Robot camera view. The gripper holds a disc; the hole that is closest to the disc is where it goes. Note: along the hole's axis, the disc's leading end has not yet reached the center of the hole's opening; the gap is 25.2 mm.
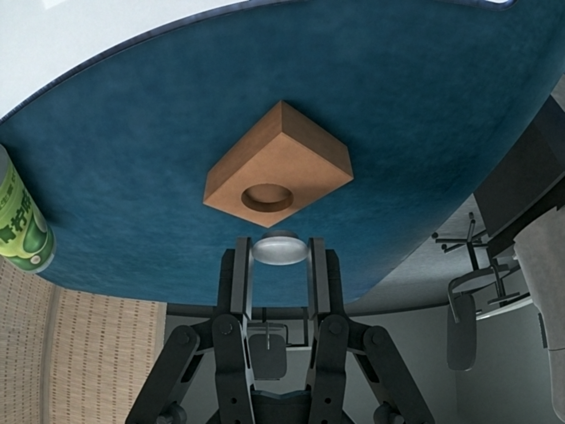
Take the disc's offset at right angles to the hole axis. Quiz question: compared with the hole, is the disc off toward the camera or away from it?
Toward it
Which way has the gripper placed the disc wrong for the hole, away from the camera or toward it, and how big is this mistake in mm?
Toward the camera, 2.3 mm.
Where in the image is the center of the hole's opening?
[267, 199]
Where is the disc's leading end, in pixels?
[279, 238]
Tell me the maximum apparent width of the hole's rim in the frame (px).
53
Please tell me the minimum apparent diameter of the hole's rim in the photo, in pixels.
29
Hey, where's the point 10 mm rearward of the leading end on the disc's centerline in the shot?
[280, 256]
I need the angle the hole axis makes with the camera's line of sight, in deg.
57
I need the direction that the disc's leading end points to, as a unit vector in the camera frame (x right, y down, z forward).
[-0.01, -0.86, 0.51]
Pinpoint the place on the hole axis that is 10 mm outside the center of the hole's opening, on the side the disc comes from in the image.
[267, 214]
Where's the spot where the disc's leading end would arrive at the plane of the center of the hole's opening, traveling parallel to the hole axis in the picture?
[279, 197]
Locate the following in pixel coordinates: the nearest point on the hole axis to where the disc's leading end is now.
[266, 240]
